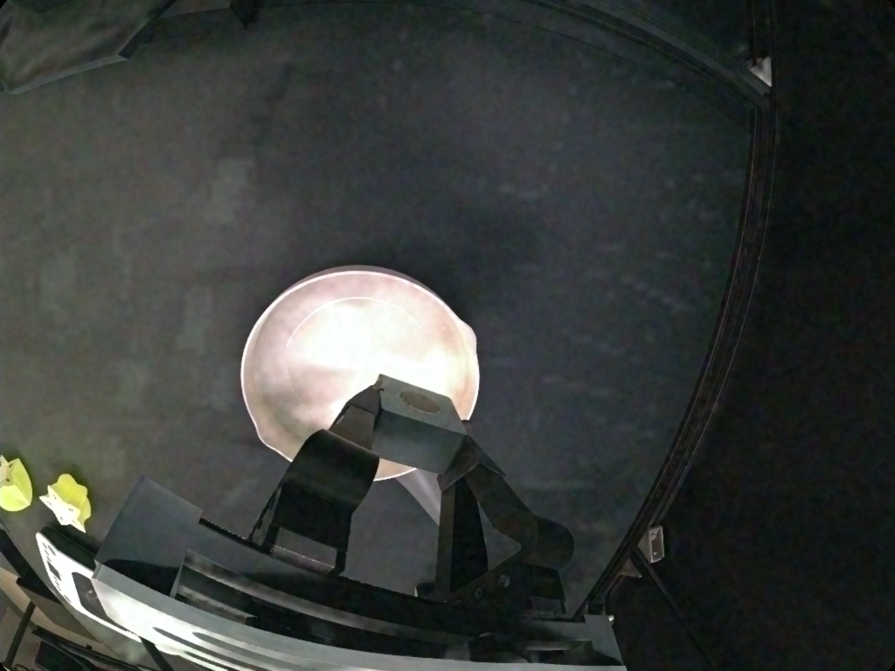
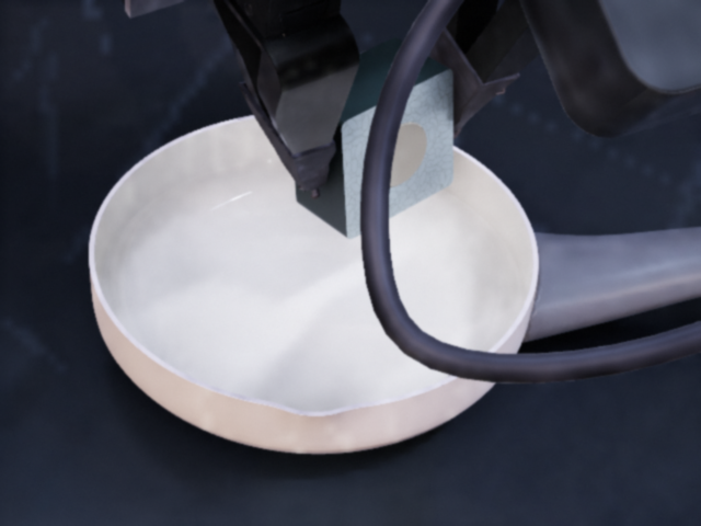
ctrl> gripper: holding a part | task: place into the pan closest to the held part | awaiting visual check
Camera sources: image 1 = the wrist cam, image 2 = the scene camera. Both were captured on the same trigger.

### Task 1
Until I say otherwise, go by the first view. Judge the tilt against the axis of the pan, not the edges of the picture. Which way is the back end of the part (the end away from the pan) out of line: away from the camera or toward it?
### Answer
Toward it
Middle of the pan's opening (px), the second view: [310, 246]
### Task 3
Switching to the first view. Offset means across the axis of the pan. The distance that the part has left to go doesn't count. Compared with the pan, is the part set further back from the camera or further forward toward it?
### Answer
Further back
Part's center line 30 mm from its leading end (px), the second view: [371, 99]
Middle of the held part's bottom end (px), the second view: [375, 194]
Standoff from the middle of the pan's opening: 4.2 mm
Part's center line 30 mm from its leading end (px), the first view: [414, 436]
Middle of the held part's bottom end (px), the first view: [407, 404]
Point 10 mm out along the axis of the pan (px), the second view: [311, 216]
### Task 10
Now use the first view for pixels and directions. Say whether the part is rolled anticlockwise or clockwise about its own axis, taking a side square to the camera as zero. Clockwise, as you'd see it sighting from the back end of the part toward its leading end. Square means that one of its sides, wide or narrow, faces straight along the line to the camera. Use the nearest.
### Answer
Clockwise
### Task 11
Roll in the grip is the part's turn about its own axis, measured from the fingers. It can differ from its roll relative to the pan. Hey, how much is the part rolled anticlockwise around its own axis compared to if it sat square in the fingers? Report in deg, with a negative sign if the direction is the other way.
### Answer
9.4
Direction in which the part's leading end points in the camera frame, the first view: [-0.19, -0.27, 0.94]
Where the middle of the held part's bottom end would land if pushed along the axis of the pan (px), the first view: [406, 400]
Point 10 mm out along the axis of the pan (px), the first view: [358, 400]
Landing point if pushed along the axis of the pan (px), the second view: [374, 206]
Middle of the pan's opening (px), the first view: [358, 389]
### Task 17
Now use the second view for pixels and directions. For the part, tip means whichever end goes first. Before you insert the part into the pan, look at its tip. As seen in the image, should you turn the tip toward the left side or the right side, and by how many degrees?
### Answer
The left side, 5.2 degrees
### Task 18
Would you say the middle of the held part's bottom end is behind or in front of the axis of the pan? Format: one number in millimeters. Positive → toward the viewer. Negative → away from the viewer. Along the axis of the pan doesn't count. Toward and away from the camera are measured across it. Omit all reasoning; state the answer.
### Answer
-17.8
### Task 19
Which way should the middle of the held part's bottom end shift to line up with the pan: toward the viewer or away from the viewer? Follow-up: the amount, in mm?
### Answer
Toward, 17.8 mm
